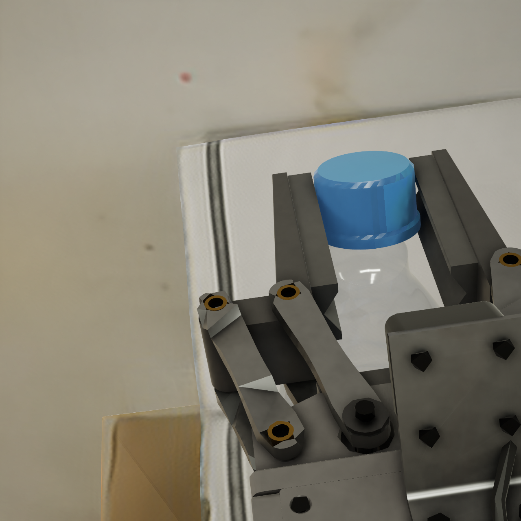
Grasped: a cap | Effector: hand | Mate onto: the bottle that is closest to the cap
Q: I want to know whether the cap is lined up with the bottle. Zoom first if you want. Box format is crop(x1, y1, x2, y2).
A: crop(270, 150, 450, 330)
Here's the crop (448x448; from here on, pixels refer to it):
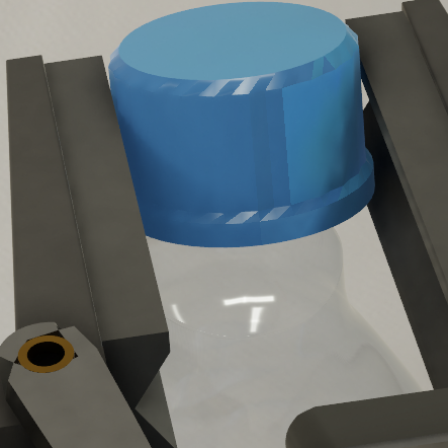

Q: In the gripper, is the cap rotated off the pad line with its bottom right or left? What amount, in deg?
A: 0.4° left

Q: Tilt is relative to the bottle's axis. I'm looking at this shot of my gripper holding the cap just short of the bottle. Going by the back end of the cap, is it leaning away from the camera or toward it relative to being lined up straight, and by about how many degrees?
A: Away from the camera, 21.9°

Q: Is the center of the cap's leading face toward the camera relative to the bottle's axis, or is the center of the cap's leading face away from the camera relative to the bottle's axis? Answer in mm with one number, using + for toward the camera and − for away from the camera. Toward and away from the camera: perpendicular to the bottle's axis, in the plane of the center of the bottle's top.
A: -5

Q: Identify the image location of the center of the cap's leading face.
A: [244, 194]

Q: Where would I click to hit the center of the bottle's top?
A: [240, 258]

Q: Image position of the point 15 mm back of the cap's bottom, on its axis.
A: [235, 83]

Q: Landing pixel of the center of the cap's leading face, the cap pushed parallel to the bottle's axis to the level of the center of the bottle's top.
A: [247, 230]
